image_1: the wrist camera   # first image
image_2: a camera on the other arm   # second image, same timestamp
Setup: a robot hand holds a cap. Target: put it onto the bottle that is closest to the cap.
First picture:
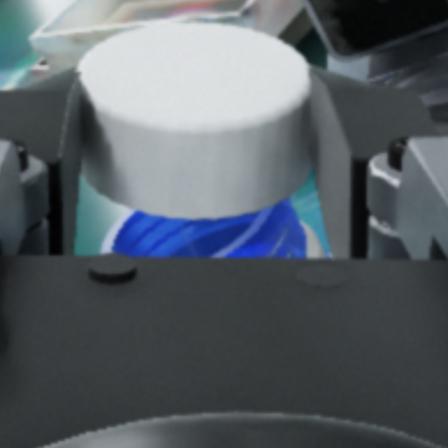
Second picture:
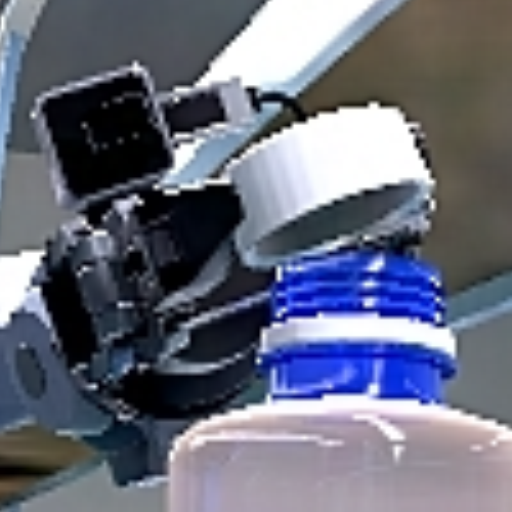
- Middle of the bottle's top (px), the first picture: (187, 220)
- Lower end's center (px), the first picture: (193, 156)
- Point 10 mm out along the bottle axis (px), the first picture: (161, 168)
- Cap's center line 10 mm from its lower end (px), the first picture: (193, 99)
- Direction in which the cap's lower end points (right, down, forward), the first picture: [0.02, 0.95, 0.32]
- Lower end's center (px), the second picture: (338, 225)
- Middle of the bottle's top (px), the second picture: (358, 274)
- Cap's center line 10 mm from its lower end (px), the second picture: (317, 176)
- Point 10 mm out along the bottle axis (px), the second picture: (360, 223)
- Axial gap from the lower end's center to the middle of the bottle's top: 8.1 mm
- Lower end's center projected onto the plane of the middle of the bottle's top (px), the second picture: (337, 267)
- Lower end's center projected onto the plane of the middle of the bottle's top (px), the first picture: (214, 199)

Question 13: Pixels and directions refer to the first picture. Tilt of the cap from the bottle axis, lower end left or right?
Left

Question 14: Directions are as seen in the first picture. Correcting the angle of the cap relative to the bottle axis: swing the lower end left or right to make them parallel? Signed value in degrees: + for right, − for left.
23

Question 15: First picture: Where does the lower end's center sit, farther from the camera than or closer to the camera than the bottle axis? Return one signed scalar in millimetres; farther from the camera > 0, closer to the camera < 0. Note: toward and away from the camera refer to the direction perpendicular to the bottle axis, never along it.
2.3

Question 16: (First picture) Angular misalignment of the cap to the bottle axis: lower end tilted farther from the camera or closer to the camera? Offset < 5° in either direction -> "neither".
Farther
